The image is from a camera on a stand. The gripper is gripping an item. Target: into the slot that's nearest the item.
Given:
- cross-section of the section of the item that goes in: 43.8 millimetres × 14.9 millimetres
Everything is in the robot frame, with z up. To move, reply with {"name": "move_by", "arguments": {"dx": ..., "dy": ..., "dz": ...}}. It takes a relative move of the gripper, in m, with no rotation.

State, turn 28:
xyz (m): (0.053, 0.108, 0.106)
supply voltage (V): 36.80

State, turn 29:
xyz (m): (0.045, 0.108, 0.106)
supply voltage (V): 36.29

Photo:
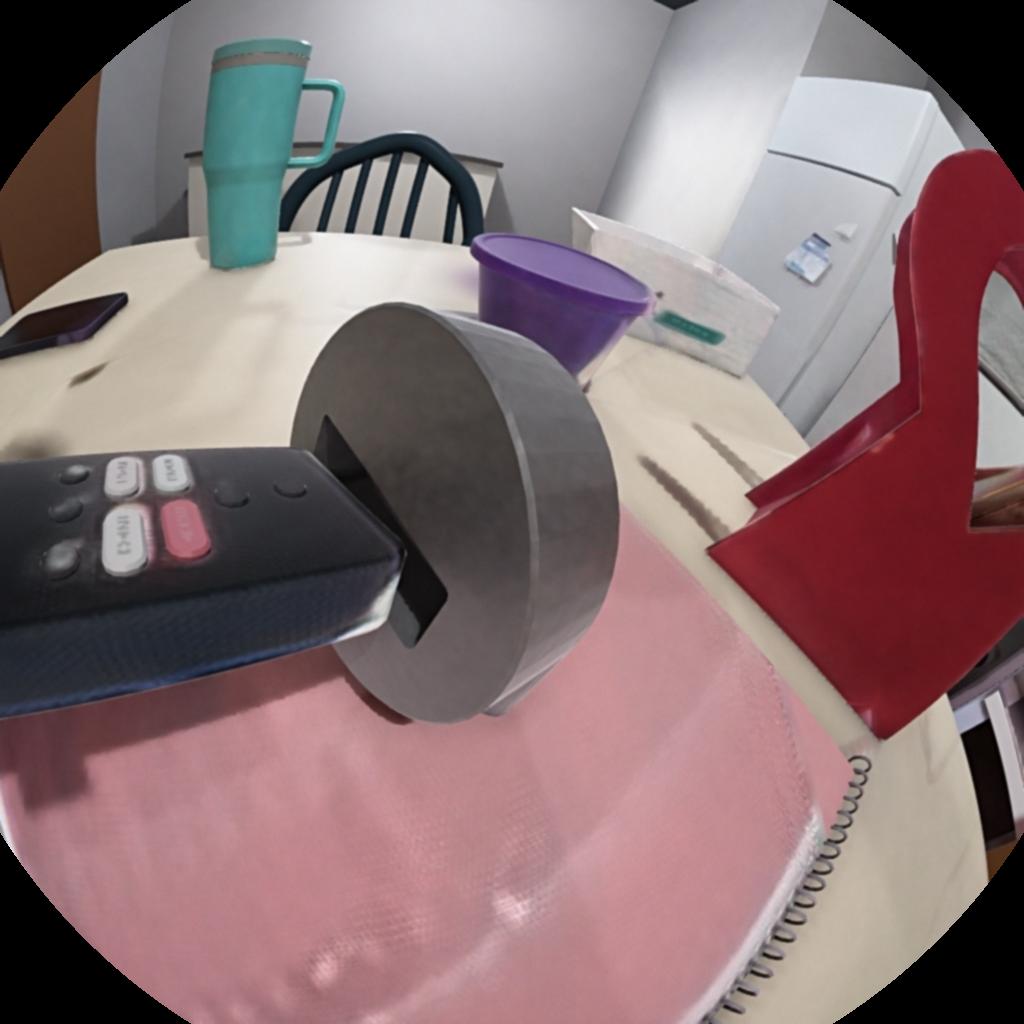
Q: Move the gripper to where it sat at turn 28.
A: {"name": "move_by", "arguments": {"dx": 0.008, "dy": 0.000, "dz": 0.000}}
